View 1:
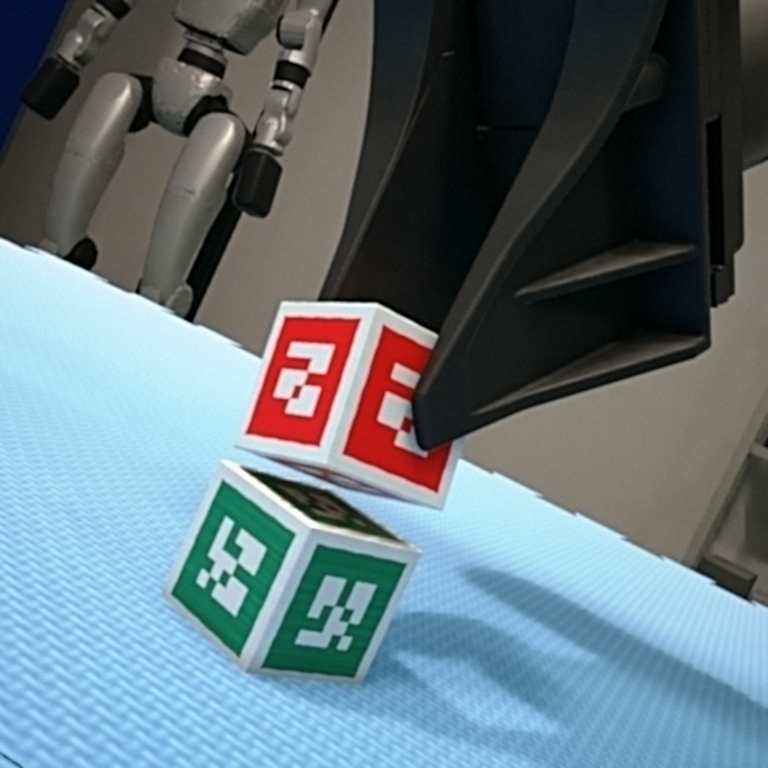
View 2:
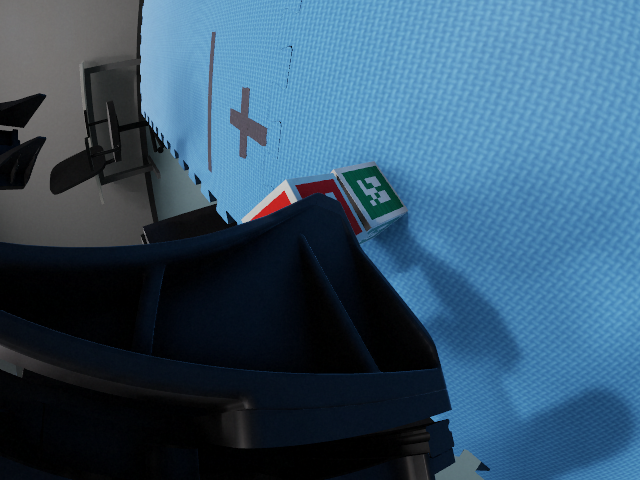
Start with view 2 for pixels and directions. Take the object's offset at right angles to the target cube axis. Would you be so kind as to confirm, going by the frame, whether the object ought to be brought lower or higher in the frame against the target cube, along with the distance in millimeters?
Higher, 0.6 mm
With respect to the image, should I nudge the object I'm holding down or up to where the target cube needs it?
up
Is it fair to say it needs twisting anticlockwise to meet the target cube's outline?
Yes
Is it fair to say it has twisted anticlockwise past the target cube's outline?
No
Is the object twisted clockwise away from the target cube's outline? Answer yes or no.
Yes
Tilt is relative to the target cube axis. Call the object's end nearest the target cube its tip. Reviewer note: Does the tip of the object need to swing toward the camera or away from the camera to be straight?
The tip needs to swing 15° toward the camera.
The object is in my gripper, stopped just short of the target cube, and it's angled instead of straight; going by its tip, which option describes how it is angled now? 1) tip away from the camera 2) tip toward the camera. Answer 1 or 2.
1
